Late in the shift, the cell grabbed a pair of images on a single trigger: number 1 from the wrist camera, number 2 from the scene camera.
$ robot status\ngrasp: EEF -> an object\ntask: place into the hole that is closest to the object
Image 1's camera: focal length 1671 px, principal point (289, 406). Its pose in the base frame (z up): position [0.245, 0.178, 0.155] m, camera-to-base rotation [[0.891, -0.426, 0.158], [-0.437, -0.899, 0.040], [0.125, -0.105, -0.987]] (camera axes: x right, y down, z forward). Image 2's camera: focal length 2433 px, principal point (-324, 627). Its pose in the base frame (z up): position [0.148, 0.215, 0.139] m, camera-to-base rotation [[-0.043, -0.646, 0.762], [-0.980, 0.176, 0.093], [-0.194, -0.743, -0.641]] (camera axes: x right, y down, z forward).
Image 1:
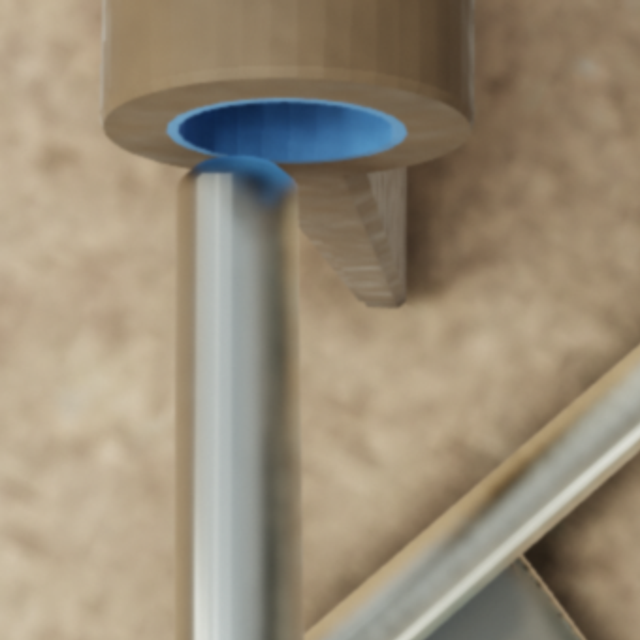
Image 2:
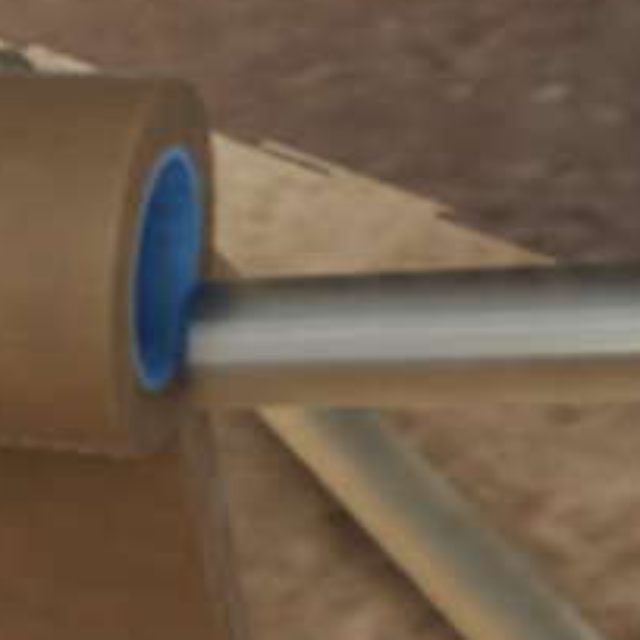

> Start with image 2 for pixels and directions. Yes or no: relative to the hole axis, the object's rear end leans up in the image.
Yes
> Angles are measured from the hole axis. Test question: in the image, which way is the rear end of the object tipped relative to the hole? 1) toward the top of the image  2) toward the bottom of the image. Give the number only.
1
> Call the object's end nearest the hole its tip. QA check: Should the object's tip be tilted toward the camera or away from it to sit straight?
The tip should be tilted 4.4° toward the camera.
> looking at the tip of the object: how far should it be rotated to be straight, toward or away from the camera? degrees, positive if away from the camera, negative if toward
-4.4°
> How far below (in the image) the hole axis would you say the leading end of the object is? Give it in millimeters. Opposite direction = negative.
4.3
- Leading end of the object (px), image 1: (236, 172)
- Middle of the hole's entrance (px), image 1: (286, 133)
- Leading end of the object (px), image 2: (185, 345)
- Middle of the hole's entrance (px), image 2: (166, 268)
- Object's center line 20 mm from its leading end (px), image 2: (546, 333)
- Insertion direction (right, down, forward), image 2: [-0.90, -0.13, 0.42]
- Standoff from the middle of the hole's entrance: 1.6 mm
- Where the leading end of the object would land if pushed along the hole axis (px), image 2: (157, 343)
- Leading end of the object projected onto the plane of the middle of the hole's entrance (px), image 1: (237, 146)
